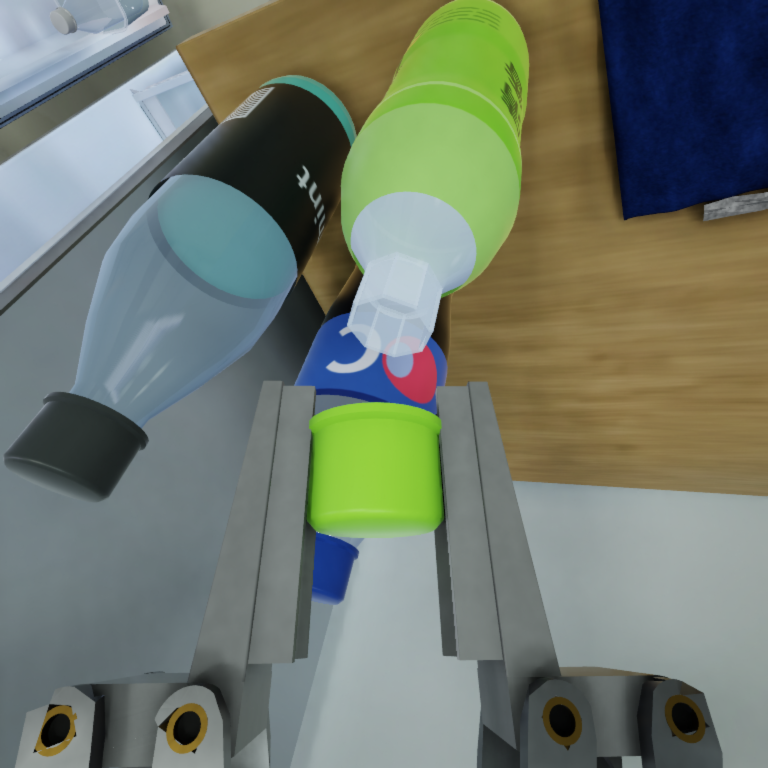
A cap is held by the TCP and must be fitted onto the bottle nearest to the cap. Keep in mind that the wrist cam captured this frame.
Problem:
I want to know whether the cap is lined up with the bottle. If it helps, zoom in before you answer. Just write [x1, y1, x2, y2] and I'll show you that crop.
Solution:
[230, 260, 610, 640]
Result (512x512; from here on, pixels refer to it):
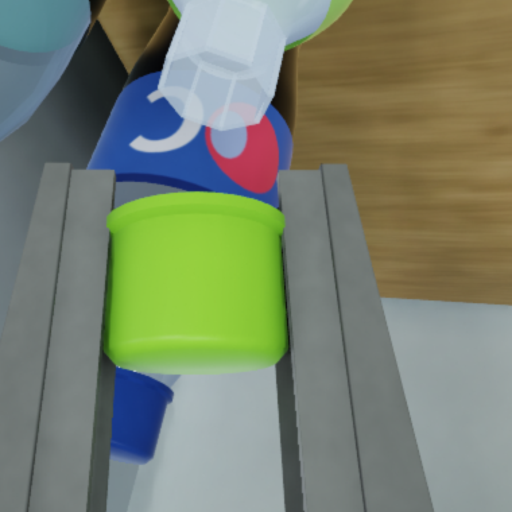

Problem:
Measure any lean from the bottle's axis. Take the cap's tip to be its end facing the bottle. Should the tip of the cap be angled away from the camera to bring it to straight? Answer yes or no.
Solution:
yes

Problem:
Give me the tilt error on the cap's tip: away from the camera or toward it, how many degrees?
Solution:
Toward the camera, 7°

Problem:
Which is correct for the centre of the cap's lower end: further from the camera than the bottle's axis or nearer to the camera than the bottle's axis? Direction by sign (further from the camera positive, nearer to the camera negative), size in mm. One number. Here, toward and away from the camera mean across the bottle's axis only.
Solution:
-5.3

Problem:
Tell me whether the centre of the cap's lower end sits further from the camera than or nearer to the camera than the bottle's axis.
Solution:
nearer

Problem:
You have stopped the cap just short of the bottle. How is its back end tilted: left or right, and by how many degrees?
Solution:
Right, 15°

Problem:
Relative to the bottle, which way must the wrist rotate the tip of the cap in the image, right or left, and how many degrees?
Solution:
Right, 15 degrees

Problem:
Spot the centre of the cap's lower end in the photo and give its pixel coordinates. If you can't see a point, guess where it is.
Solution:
[195, 230]

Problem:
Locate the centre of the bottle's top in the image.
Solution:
[214, 92]

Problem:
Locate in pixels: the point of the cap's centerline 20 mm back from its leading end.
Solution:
[196, 344]

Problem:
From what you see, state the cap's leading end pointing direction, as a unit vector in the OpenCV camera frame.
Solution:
[-0.01, -0.89, 0.46]

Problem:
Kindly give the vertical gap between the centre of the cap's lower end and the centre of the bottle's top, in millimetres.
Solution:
38.2 mm

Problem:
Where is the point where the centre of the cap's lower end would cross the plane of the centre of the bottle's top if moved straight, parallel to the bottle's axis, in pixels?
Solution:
[236, 81]

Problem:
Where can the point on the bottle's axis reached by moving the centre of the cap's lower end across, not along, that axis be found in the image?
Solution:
[170, 236]
